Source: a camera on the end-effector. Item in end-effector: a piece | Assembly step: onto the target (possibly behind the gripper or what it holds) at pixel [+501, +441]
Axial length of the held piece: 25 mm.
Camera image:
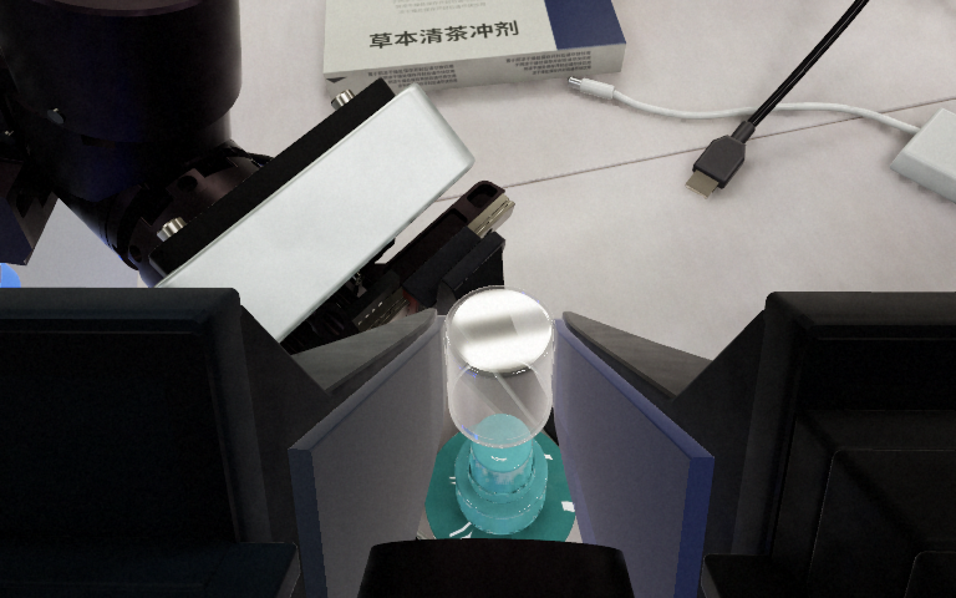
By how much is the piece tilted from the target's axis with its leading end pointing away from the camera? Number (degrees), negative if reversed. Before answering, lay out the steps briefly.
If it were straight, the piece would be seen about 22° from end-on
It's seen about 28° from end-on
Its rear end leans 28 - 22 = 6° further from the camera, so its leading end points nearer to the camera
Answer: -6
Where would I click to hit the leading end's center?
x=499, y=400
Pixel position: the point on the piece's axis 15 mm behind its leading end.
x=499, y=360
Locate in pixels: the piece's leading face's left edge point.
x=448, y=400
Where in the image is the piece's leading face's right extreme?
x=551, y=399
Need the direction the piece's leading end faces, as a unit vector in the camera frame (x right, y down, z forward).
[0.03, 0.61, 0.79]
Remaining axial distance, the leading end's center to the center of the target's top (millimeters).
26.6 mm
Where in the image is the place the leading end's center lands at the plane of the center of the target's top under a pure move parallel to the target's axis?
x=500, y=442
